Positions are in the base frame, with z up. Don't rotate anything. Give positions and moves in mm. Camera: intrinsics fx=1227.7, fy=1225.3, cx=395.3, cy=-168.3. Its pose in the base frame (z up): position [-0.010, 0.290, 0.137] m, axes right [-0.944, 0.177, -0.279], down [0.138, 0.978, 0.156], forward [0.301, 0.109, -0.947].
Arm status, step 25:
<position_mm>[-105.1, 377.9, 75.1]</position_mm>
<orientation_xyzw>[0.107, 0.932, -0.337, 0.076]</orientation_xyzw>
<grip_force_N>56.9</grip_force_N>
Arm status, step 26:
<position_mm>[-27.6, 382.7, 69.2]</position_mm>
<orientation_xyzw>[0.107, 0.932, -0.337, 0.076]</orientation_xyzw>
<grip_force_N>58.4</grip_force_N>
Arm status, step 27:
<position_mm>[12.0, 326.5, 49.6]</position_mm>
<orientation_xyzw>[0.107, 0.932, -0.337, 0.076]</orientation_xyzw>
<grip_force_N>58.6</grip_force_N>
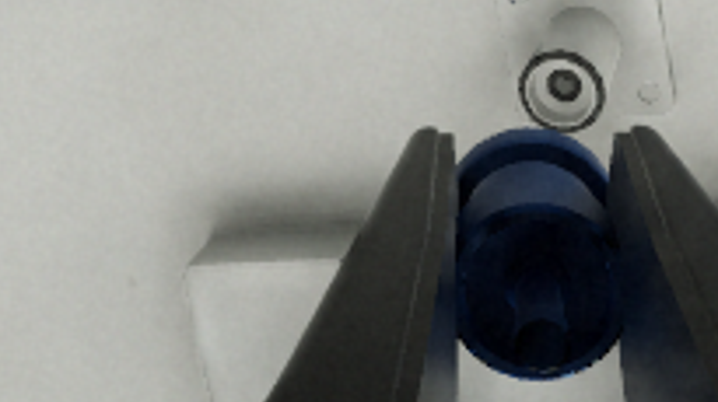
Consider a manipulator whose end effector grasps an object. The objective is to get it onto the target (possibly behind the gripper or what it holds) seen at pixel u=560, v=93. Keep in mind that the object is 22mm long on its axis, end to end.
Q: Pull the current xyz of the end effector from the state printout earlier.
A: [12.0, 326.5, 49.6]

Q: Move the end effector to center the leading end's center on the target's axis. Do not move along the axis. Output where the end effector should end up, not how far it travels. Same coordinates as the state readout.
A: [11.9, 323.7, 49.6]

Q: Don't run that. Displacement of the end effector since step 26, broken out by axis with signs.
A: [39.6, -56.2, -19.6]
